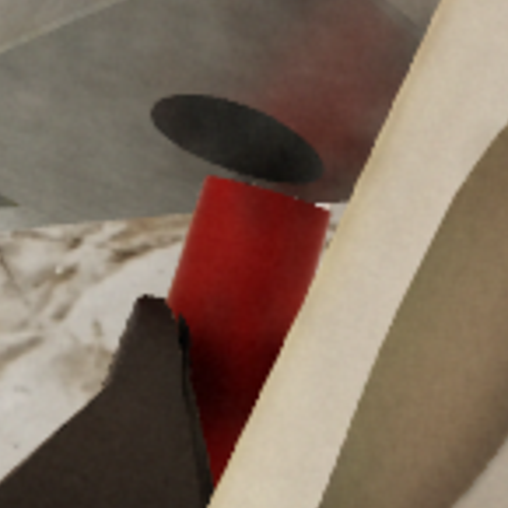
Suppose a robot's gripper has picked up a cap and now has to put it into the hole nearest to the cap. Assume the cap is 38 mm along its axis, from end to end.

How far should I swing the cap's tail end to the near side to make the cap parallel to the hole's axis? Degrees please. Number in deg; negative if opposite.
15

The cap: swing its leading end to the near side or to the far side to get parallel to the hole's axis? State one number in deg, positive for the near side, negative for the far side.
-15

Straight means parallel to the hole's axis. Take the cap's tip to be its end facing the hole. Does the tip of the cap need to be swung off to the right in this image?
Yes.

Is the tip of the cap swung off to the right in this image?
No.

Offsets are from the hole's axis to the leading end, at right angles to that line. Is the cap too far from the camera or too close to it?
Too far from the camera, by 4.1 mm.

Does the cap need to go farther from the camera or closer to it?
Closer to the camera, by 4.1 mm.

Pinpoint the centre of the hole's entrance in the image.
(236,141)

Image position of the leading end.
(269,193)

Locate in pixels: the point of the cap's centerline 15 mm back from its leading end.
(233,316)

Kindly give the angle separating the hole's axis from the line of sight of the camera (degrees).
69

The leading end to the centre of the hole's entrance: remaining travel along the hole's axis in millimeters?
3.3 mm

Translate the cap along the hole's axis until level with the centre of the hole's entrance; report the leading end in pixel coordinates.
(278,169)
